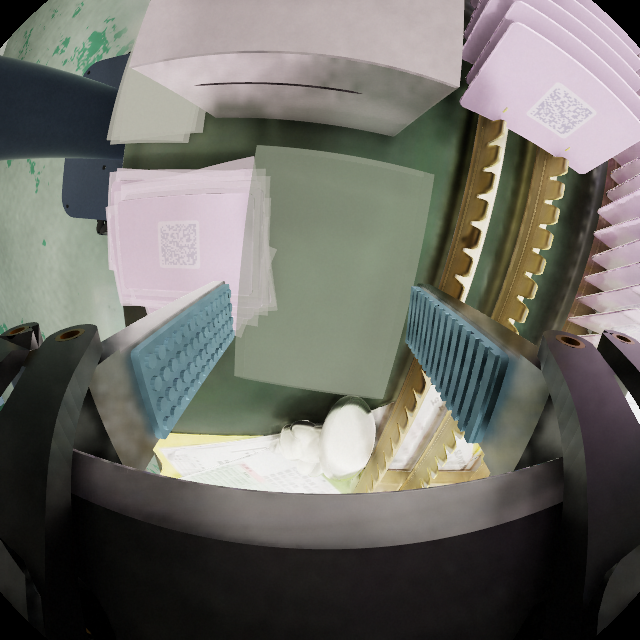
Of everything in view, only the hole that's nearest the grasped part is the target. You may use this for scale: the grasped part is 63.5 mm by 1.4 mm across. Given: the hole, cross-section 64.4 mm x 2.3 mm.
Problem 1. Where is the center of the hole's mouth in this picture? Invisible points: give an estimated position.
(274, 83)
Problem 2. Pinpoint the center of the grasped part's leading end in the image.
(346, 154)
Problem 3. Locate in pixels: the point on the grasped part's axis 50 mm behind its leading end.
(324, 292)
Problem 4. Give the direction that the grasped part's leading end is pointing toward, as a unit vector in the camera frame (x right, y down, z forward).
[0.15, -0.93, -0.33]
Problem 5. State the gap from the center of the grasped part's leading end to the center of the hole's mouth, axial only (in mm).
25.6 mm
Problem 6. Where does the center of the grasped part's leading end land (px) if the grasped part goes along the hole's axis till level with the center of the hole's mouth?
(357, 89)
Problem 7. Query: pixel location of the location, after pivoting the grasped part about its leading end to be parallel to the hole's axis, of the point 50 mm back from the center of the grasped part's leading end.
(324, 289)
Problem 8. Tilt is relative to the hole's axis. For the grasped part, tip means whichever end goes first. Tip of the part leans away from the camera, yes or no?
Yes
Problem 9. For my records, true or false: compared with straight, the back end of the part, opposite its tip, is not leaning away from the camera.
True
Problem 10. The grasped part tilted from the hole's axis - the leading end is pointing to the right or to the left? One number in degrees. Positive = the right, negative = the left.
1
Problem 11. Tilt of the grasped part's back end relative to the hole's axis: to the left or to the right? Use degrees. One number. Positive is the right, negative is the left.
-1
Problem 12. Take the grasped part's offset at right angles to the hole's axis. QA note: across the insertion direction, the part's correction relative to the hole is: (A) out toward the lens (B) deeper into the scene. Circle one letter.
B
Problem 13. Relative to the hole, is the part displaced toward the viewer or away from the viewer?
Toward the viewer
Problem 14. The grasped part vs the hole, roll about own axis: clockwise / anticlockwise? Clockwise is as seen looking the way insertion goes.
Anticlockwise
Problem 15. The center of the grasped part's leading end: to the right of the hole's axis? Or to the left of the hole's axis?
Right
